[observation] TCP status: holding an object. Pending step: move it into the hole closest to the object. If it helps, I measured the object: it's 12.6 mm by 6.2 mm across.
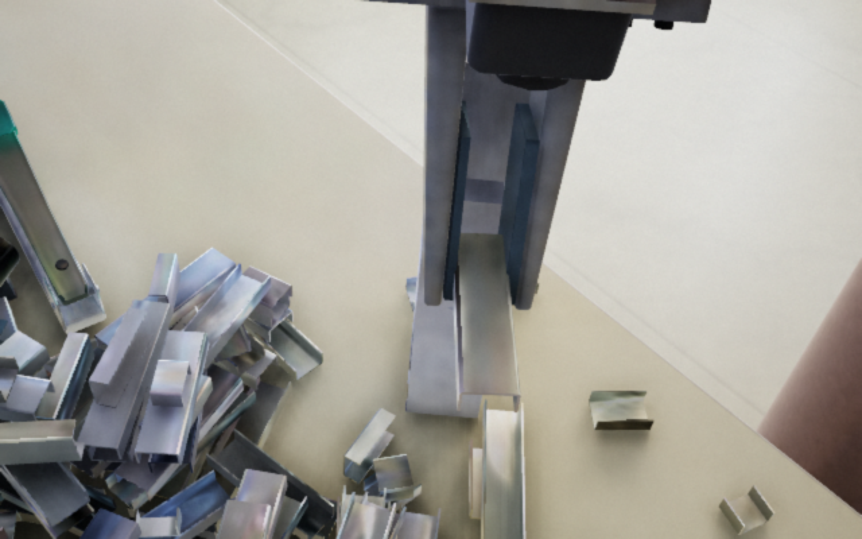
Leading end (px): (478, 242)
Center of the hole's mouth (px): (478, 190)
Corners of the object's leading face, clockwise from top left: (453, 232), (505, 234), (502, 253), (451, 250)
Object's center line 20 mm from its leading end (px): (482, 302)
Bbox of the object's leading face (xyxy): [451, 232, 505, 253]
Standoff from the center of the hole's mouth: 22.8 mm
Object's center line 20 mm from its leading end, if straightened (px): (476, 305)
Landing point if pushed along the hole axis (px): (479, 180)

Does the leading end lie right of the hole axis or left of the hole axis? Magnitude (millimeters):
0.2 mm right

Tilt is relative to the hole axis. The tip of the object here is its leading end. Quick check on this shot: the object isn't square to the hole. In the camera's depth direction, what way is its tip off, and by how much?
Away from the camera, 3.2°

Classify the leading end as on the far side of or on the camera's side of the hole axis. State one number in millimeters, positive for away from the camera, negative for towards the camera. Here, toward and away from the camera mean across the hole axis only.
-3.8

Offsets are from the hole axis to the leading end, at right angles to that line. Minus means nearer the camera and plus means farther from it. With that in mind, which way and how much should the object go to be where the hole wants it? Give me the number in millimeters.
+3.8 mm

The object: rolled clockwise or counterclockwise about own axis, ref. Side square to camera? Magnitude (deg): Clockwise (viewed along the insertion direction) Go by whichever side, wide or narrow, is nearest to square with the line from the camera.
8.7° clockwise

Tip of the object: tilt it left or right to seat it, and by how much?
Right by 3.6°

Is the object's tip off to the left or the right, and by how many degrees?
The left, 3.6°
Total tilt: 4.8°
